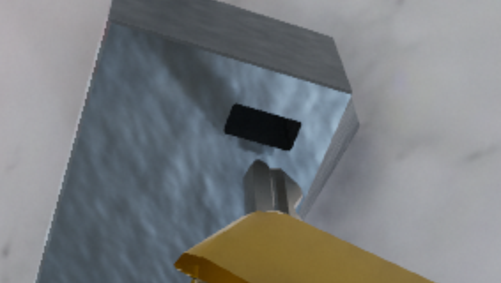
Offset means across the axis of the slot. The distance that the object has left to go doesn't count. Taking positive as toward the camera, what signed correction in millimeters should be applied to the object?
+3.6 mm

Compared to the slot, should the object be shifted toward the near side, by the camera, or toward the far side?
Toward the near side, 3.6 mm.

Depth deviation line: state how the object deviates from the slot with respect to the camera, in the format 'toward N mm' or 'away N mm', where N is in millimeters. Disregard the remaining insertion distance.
away 3.6 mm

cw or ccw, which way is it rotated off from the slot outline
cw

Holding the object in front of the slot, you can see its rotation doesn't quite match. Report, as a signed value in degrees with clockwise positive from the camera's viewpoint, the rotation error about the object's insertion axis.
+7 degrees
